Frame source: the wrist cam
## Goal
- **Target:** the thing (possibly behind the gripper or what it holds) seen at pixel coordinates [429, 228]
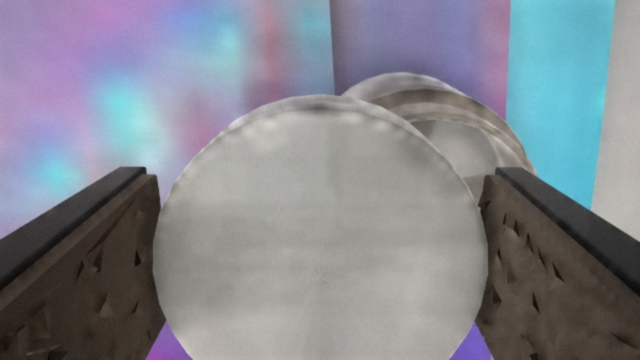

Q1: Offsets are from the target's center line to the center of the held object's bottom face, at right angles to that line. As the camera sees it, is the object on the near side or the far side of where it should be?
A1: the near side

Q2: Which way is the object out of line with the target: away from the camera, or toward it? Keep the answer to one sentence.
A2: It is out of line toward the camera.

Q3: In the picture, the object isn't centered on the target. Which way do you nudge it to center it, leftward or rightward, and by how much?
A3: Rightward, 20 mm

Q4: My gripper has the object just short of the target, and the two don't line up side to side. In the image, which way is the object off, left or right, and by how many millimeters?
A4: Left, 20 mm

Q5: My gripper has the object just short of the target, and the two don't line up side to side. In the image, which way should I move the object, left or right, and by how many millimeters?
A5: Right, 20 mm
